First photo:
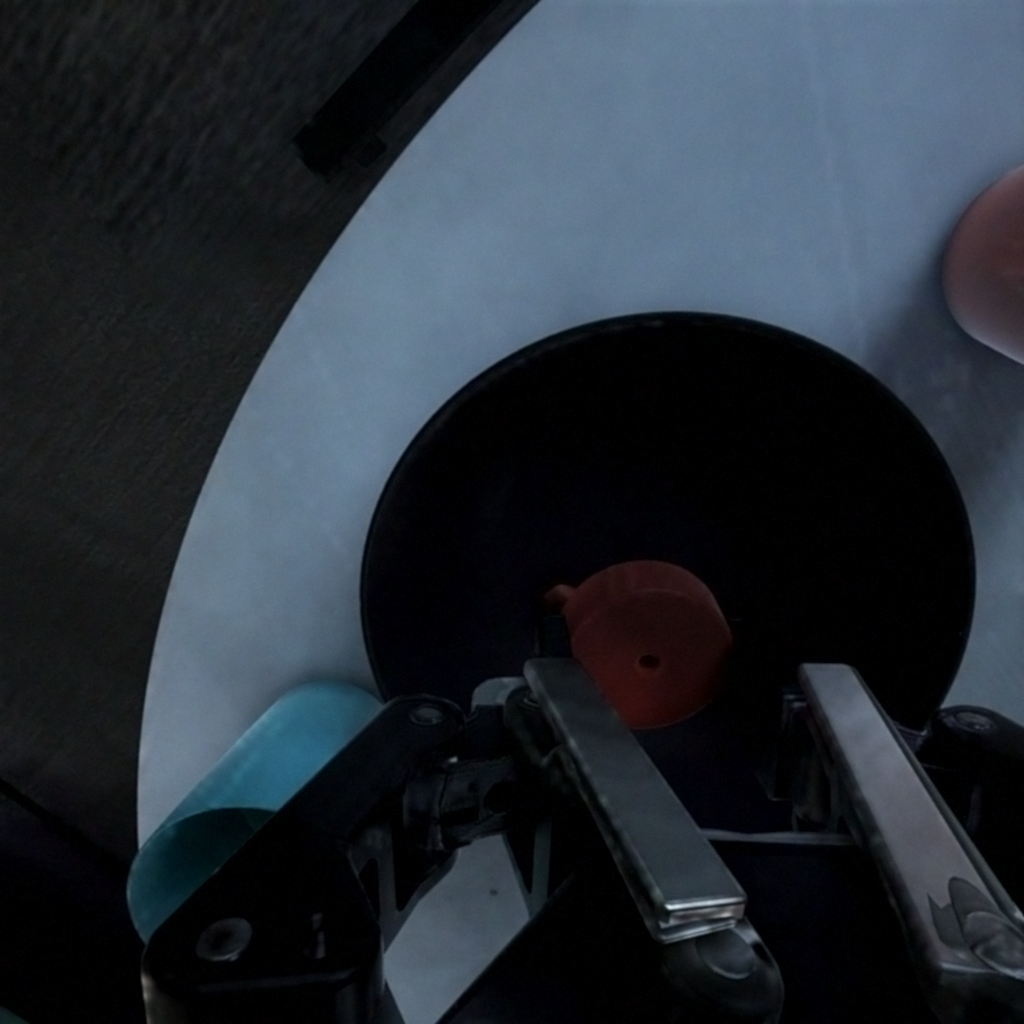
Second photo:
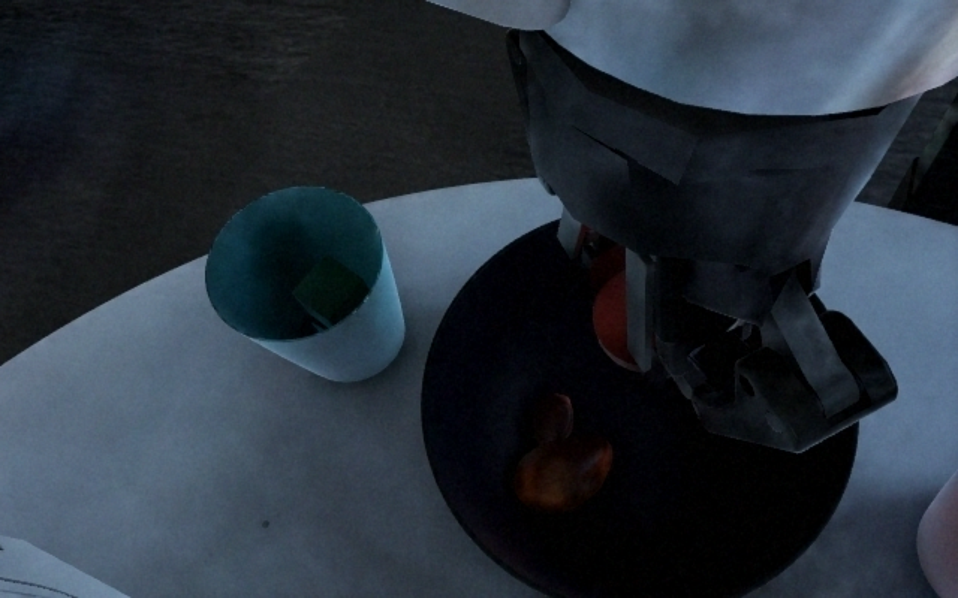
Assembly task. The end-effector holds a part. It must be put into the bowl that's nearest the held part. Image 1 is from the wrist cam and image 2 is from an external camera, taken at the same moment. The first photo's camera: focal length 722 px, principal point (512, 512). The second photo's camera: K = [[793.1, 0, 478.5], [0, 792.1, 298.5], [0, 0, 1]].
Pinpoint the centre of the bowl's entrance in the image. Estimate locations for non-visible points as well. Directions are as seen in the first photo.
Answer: (655, 622)
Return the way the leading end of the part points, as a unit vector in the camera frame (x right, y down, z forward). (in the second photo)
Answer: [0.23, 0.30, 0.93]
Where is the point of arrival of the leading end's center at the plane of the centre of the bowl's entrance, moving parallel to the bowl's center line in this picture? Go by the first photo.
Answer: (625, 575)
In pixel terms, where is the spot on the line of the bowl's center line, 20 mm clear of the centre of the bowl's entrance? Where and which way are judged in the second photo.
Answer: (628, 371)
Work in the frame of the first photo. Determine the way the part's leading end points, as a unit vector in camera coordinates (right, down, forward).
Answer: [-0.02, -0.44, 0.90]
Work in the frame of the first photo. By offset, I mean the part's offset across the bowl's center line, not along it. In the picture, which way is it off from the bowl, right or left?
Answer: left
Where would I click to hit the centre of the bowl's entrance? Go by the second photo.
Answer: (628, 388)
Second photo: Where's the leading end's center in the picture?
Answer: (647, 322)
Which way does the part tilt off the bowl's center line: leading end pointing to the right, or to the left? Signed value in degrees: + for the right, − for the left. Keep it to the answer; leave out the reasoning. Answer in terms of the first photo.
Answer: -2
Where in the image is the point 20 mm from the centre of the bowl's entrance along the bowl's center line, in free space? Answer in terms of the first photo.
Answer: (665, 659)
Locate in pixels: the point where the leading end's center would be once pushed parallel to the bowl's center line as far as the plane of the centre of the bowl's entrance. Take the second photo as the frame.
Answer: (645, 352)
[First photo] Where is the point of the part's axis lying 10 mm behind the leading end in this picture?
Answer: (645, 655)
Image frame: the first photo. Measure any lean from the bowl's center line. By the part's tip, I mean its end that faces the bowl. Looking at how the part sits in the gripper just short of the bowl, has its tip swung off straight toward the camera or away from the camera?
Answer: Its tip has swung 8° toward the camera.
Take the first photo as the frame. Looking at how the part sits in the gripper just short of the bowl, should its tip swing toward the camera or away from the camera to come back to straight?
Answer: Its tip should swing 8° away from the camera.
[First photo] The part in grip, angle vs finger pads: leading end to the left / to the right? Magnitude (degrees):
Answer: left, 1°
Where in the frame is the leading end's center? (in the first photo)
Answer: (637, 629)
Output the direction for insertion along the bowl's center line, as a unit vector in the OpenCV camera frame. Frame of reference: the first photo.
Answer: [0.06, -0.33, 0.94]
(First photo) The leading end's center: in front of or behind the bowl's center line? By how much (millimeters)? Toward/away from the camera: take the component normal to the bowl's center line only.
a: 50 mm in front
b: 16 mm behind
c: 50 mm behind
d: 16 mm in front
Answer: d
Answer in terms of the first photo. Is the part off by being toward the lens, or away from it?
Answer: Toward the lens, 16 mm.
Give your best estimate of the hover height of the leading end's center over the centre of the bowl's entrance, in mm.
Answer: 31 mm
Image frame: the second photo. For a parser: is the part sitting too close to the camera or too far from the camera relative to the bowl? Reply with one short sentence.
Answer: It is too far from the camera.
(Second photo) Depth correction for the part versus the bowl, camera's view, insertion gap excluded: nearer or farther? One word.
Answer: nearer
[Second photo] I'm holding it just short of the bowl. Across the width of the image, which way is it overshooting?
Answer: To the right.
